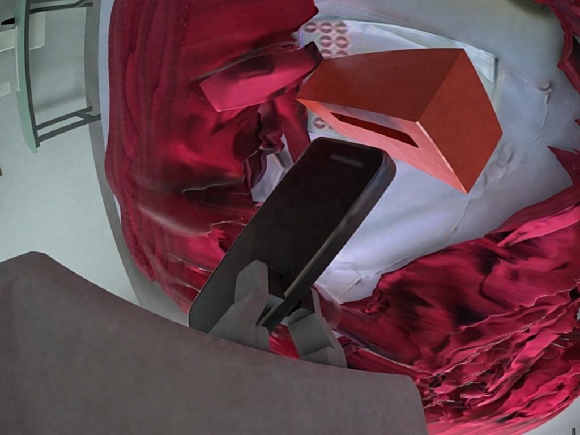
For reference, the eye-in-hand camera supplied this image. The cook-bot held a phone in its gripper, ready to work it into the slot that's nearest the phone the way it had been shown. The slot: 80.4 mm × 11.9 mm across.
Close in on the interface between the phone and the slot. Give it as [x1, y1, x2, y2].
[220, 100, 530, 410]
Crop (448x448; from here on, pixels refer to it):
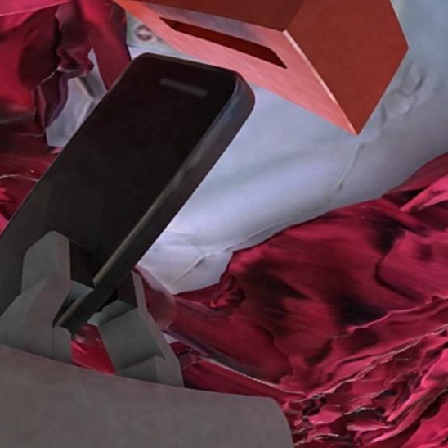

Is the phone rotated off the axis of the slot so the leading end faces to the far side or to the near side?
Far side

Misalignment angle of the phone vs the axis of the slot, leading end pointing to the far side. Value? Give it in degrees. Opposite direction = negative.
+9

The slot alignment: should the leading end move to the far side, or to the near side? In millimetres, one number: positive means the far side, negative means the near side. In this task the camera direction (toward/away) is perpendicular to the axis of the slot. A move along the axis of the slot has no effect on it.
+0.2

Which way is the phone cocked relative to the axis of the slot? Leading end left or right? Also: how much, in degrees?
Right, 2 degrees

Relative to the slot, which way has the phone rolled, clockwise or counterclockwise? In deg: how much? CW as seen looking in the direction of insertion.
Counterclockwise, 1 degree

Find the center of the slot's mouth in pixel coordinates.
[211, 36]

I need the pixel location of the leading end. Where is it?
[191, 64]

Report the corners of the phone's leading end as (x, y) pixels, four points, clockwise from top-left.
[143, 49], [241, 68], [256, 88], [157, 63]

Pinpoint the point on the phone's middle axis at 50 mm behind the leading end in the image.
[114, 166]

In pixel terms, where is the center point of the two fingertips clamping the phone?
[84, 259]

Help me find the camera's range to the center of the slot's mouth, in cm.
15.3 cm

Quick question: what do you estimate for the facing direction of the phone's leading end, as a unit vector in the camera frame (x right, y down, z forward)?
[0.60, -0.79, -0.07]

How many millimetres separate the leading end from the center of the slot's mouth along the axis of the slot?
14.4 mm

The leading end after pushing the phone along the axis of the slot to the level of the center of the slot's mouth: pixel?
[211, 36]

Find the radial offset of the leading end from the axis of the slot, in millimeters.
0.2 mm
